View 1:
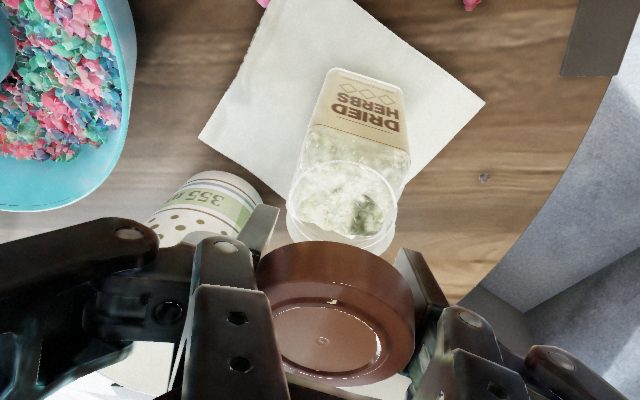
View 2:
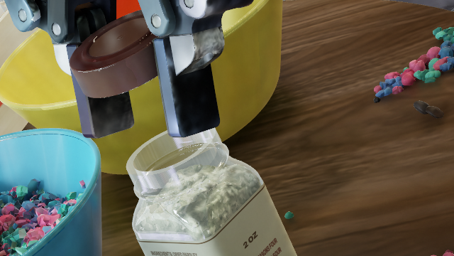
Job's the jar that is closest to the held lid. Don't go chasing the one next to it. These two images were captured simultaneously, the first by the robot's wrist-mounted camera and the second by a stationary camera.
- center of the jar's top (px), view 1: [339, 226]
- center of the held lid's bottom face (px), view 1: [329, 301]
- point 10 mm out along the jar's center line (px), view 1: [337, 245]
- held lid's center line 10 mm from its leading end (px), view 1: [323, 333]
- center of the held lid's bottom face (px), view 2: [135, 65]
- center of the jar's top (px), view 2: [170, 148]
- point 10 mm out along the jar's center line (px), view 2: [160, 126]
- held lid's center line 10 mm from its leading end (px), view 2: [123, 42]
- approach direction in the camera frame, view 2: [0.39, 0.84, 0.38]
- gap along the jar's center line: 36.1 mm
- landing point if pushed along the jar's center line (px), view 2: [173, 144]
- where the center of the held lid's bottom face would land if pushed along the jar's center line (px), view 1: [340, 220]

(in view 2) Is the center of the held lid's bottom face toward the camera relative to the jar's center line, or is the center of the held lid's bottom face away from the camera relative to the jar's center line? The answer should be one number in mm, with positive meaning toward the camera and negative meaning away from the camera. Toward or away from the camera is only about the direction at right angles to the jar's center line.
-2.1

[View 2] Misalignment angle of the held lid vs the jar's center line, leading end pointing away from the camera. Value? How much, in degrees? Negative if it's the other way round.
1.3

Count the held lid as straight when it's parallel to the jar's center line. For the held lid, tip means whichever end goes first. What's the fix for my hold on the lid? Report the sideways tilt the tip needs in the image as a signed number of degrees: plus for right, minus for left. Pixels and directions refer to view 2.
-2.3°

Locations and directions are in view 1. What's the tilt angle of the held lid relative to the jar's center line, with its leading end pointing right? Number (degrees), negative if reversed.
0.9

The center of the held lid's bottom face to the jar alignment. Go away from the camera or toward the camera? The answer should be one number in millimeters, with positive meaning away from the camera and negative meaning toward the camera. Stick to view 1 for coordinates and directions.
2.6

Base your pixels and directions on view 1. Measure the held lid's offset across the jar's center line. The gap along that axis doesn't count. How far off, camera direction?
2.6 mm too close to the camera.

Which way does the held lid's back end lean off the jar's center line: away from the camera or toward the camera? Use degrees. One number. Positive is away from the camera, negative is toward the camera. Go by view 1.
2.5

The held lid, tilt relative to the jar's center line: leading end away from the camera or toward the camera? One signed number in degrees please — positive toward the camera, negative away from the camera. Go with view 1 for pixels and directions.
2.5
